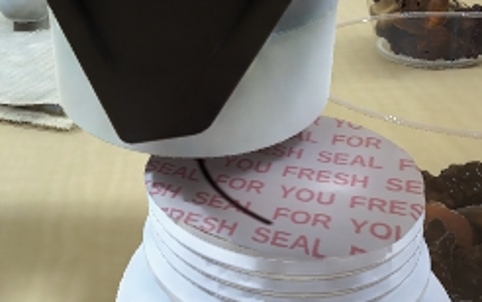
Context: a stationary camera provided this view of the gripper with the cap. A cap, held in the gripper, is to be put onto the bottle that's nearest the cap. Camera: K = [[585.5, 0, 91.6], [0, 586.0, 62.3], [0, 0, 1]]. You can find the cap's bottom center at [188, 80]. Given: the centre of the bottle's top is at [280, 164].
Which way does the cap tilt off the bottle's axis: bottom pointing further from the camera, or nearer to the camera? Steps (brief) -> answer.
Bottom at [188, 80]
10 mm back along its center line: [187, 26]
If it were straight, that would be at [185, 23]
The difference has a component of 2.1 px nearer to the camera
At about 1.87 px/mm, that's 2.1 / 1.87 = 1.1 mm
Its top leans asin(1.1 / 10) = 6° that way, so its bottom points further from the camera
Answer: Further
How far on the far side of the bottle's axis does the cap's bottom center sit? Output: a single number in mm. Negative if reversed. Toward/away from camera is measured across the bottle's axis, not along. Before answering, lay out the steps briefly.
Bottom at [188, 80], bottle at [280, 164]
Gap along the axis ≈ 5.3 mm
Pushed straight on, it lands at [190, 108]
Its miss has a component of 55.4 px further from the camera
Scale that way ≈ 3.01 px/mm
Offset = 55.4 / 3.01 = 18.4 mm
Answer: 18.4
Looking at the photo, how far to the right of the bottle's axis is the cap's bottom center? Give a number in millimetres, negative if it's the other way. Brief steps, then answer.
Bottom at [188, 80], bottle at [280, 164]
Gap along the axis ≈ 5.3 mm
Pushed straight on, it lands at [190, 108]
Its miss has a component of 87.7 px to the left
Scale that way ≈ 6.6 px/mm
Offset = 87.7 / 6.6 = 13.3 mm
Answer: -13.3
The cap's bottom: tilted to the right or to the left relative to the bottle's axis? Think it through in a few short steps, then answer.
Bottom at [188, 80]
10 mm back along its center line: [187, 26]
If it were straight, that would be at [185, 23]
The difference has a component of 2.7 px to the right
At about 6.22 px/mm, that's 2.7 / 6.22 = 0.4 mm
Its top leans asin(0.4 / 10) = 2° that way, so its bottom points to the left
Answer: Left
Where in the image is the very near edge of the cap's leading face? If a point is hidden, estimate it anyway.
[180, 159]
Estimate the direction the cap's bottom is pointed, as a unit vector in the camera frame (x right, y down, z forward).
[0.09, 0.89, 0.45]
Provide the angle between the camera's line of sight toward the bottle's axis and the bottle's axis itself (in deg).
60 degrees
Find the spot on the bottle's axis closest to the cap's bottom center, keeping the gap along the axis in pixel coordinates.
[280, 130]
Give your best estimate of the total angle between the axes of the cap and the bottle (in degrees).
7 degrees
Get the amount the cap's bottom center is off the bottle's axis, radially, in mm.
22.7 mm
